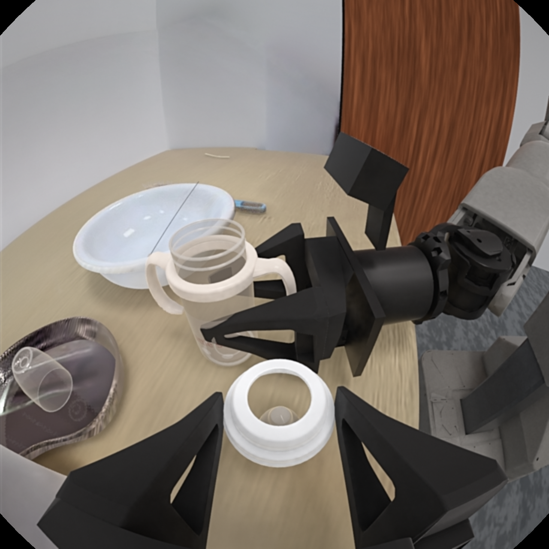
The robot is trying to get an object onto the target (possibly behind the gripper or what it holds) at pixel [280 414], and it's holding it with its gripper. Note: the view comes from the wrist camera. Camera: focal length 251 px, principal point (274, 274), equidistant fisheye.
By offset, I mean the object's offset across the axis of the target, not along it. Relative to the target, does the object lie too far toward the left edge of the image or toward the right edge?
It lies too far toward the left edge.
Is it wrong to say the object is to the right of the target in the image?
Yes
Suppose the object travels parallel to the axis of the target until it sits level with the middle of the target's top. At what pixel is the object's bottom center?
(278, 418)
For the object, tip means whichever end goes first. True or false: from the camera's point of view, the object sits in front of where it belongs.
True
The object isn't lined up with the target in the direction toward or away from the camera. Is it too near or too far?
Too near
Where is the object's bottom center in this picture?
(278, 414)
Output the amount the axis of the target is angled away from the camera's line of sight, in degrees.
18
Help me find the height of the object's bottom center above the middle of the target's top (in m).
0.0056
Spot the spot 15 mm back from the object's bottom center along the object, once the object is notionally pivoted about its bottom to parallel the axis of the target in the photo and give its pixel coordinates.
(279, 404)
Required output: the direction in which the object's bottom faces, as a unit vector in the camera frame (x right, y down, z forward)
[0.00, 0.77, 0.64]
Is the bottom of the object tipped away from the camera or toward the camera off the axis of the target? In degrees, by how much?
1 degree toward
